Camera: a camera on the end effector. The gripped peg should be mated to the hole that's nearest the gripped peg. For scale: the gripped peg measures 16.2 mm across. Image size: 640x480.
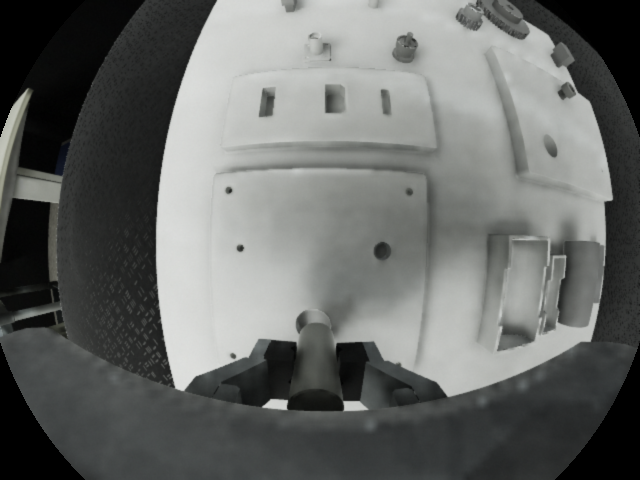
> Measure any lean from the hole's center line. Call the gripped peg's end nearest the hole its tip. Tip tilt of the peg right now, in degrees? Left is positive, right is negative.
+5°
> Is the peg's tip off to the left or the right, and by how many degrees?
The left, 5°
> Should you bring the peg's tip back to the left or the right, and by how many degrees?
The right, 5°
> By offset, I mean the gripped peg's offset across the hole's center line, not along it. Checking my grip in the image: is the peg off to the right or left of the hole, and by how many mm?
Right, 2.7 mm
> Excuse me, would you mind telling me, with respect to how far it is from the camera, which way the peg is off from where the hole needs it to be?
Too far from the camera
